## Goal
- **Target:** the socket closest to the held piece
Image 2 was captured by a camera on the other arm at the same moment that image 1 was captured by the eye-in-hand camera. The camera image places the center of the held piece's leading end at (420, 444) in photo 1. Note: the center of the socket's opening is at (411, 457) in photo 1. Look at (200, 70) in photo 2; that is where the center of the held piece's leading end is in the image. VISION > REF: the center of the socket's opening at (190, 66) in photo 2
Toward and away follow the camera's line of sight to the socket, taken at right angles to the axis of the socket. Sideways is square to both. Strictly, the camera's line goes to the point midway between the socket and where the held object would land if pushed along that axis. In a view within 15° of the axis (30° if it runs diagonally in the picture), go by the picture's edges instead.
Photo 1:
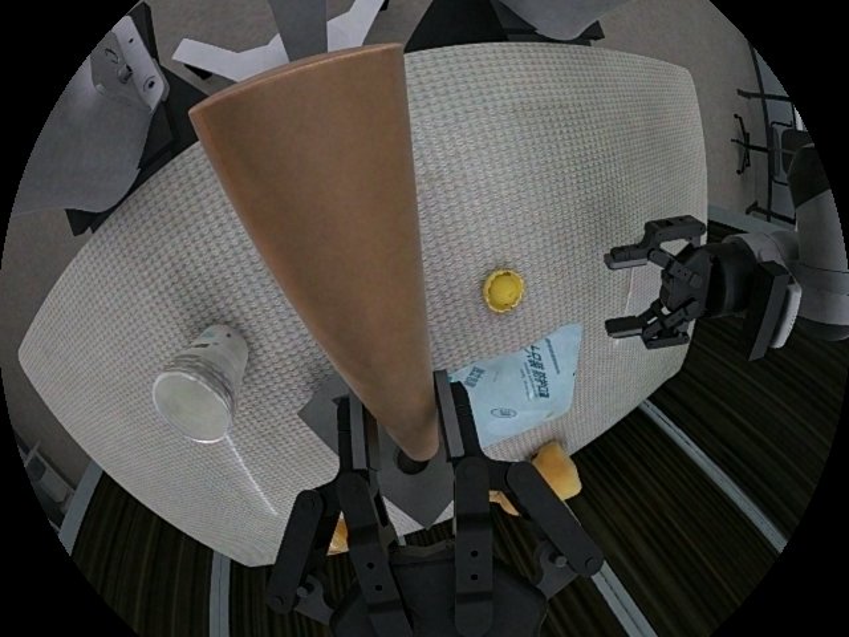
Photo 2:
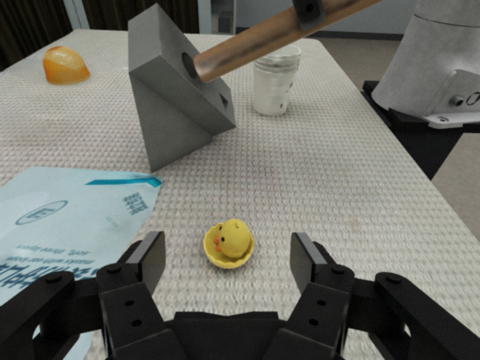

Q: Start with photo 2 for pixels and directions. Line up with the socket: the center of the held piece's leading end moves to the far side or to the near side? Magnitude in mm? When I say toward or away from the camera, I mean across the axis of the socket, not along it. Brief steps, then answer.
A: Leading end at (200, 70), socket at (190, 66)
Gap along the axis ≈ 12.3 mm
Pushed straight in, it lands at (190, 74)
Its miss has a component of 3.5 px to the near side
Scale that way ≈ 0.35 px/mm
Offset = 3.5 / 0.35 = 10.0 mm
So: 10.0 mm to the far side

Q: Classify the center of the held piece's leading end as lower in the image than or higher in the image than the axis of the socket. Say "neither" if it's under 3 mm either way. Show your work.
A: Leading end at (200, 70), socket at (190, 66)
Gap along the axis ≈ 12.3 mm
Pushed straight in, it lands at (190, 74)
Its miss has a component of 7.9 px toward the bottom of the picture
Scale that way ≈ 0.99 px/mm
Offset = 7.9 / 0.99 = 8.0 mm
So: lower
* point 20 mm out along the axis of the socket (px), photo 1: (408, 454)
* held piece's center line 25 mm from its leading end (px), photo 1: (418, 438)
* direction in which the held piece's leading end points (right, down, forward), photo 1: [0.06, 0.55, 0.83]
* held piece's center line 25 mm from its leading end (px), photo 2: (220, 60)
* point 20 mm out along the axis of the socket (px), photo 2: (205, 58)
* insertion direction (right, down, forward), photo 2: [-0.89, 0.27, 0.36]
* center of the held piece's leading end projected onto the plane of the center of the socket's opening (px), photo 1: (421, 446)
